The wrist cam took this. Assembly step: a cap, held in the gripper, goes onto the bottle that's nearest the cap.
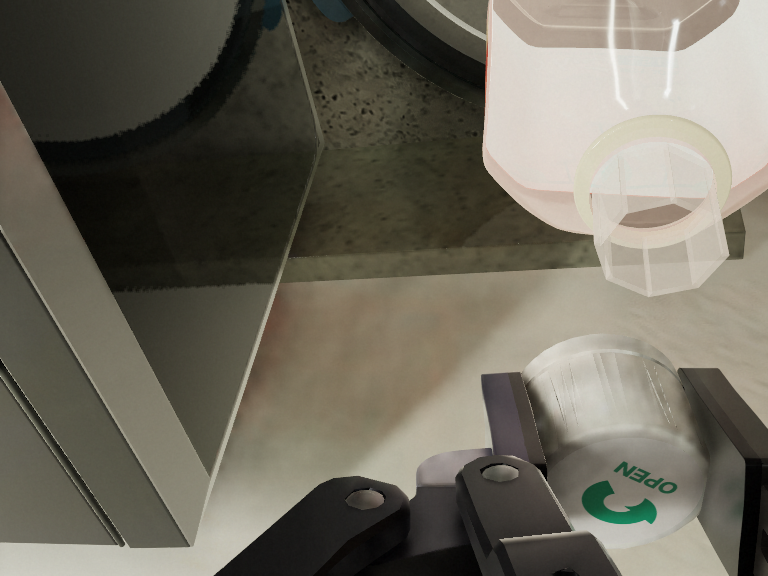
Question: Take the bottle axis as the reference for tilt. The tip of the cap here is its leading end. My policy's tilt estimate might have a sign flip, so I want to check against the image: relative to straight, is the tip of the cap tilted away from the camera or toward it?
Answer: The tip is tilted away from the camera.
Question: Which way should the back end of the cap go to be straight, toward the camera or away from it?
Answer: Away from the camera, by 6°.
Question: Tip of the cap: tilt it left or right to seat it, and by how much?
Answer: Right by 8°
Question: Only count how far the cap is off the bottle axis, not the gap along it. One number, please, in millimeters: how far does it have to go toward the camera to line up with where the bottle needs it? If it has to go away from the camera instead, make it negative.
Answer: +12.3 mm
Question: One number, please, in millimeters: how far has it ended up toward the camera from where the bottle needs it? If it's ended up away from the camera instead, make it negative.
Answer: -12.3 mm
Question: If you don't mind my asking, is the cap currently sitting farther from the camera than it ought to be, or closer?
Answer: farther
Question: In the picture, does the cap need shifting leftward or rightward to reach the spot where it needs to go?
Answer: It needs shifting rightward.
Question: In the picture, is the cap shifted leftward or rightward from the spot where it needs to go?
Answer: It's shifted leftward.
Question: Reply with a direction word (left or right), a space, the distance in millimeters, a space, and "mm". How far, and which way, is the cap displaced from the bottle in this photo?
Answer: left 14.5 mm
